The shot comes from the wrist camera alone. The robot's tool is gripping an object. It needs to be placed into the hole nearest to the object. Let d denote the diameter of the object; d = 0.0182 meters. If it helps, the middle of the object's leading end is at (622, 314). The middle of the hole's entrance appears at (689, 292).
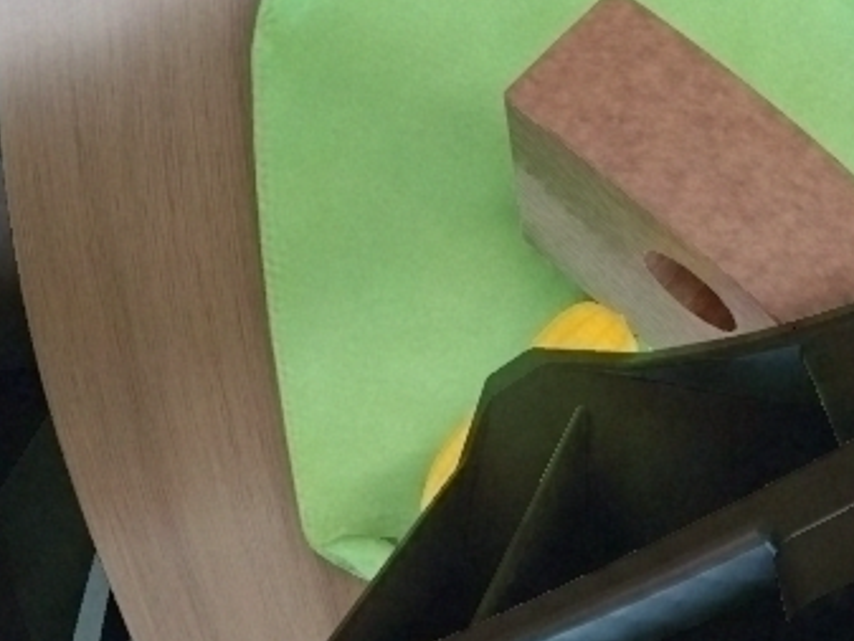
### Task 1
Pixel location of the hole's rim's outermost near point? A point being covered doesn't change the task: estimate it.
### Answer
(701, 280)
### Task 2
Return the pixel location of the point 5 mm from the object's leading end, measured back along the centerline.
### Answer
(604, 333)
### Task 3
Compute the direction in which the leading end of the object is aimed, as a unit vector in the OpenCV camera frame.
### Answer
[0.69, -0.72, -0.06]
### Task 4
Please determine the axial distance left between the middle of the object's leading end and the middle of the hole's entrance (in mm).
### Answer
9 mm
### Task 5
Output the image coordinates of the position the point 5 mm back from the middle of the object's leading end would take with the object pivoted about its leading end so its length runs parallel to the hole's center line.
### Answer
(605, 333)
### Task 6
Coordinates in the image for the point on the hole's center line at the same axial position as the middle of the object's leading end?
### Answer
(657, 329)
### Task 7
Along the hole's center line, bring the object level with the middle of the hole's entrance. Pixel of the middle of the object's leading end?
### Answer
(651, 280)
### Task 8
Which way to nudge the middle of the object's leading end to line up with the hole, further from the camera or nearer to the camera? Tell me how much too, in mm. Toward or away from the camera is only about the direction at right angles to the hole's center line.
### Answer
nearer, 12 mm
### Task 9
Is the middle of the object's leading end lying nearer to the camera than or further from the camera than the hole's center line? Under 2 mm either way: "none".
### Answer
further
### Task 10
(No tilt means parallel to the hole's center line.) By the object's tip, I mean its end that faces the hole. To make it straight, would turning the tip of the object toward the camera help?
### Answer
No
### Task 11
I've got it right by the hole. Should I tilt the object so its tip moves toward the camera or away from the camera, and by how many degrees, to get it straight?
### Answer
Tip away from the camera, 4.0°
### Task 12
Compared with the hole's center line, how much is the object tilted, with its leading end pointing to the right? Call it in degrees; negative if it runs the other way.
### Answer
3.0
